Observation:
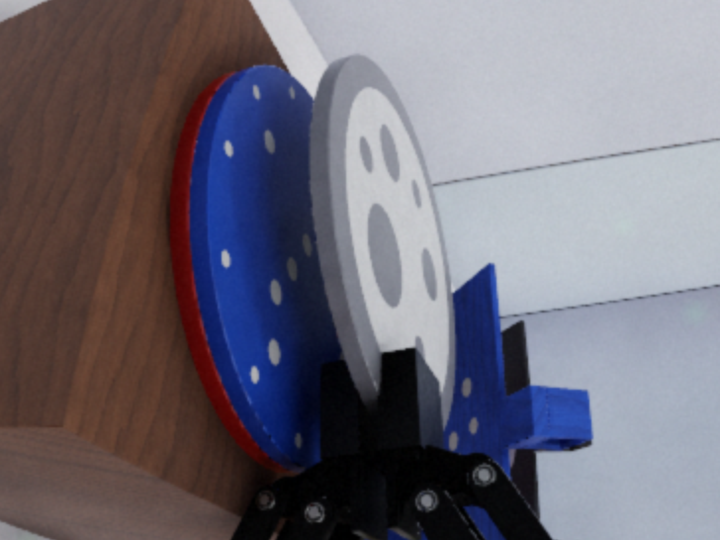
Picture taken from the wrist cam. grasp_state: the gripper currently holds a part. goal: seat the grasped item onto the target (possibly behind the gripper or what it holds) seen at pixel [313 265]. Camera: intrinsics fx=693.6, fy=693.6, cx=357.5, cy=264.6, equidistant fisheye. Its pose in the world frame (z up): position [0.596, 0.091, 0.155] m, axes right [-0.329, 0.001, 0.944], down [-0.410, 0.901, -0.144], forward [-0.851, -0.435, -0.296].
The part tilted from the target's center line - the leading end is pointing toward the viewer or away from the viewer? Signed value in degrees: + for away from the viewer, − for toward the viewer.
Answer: 1

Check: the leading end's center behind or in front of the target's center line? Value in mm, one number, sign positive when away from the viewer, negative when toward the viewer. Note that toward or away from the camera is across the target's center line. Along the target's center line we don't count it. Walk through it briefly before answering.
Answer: Leading end at (390, 250), target at (313, 265)
Gap along the axis ≈ 15.5 mm
Pushed straight on, it lands at (329, 260)
Its miss has a component of 16.7 px away from the viewer
Scale that way ≈ 1.48 px/mm
Offset = 16.7 / 1.48 = 11.3 mm
Final answer: 11.3

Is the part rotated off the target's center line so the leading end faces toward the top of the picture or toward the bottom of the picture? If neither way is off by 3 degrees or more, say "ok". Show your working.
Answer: Leading end at (390, 250)
10 mm back along its center line: (431, 243)
If it were straight, that would be at (432, 244)
The difference has a component of 1.1 px toward the top of the picture
At about 4.35 px/mm, that's 1.1 / 4.35 = 0.3 mm
Its back end leans asin(0.3 / 10) = 2° that way, so its leading end points toward the bottom of the picture
Final answer: ok

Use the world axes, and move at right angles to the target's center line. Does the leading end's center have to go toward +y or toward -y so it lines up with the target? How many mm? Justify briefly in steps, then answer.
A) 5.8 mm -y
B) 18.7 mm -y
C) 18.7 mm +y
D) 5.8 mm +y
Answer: Move toward the bottom of the picture ≈ 0.6 mm, along [-0.47, 0.89, 0.00]
Move away from the viewer ≈ -11.3 mm, along [-0.89, -0.47, 0.00]
y: 0.6 × 0.89 + -11.3 × -0.47 = 5.8 mm
Final answer: D

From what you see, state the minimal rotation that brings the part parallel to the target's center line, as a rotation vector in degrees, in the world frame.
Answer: [-1, -2, 0]

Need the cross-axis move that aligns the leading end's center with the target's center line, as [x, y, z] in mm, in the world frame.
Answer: [9.7, 5.8, 0.0]

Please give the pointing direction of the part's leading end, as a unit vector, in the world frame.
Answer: [-0.03, 0.01, -1.00]

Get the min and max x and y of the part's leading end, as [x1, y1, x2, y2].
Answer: [308, 58, 442, 448]

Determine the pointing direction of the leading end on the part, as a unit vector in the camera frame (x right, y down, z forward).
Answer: [-0.93, 0.17, 0.32]

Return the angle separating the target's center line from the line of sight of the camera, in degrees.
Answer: 69 degrees

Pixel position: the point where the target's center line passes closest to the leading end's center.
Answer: (378, 255)

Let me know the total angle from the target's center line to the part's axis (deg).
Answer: 2 degrees
